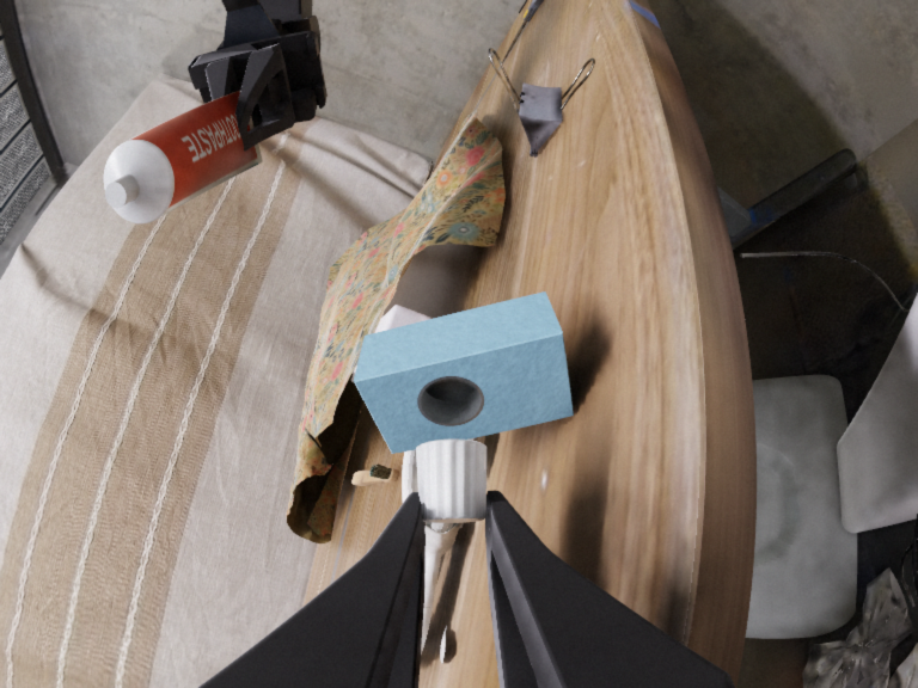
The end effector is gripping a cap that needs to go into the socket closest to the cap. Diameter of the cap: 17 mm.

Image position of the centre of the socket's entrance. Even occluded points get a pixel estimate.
(450, 402)
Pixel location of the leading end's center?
(451, 447)
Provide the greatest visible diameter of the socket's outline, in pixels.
60
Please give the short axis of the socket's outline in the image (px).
45
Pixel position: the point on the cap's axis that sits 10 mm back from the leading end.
(452, 488)
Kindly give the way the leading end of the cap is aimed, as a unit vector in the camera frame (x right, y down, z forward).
[-0.03, -0.89, 0.45]
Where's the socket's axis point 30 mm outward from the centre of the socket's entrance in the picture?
(453, 480)
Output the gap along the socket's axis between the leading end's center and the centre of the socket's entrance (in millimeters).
27.4
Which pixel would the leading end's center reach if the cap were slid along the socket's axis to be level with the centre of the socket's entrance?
(449, 377)
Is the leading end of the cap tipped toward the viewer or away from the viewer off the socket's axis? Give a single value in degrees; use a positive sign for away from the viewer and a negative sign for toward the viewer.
-29
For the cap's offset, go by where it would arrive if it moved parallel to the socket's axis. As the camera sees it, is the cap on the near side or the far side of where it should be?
the near side
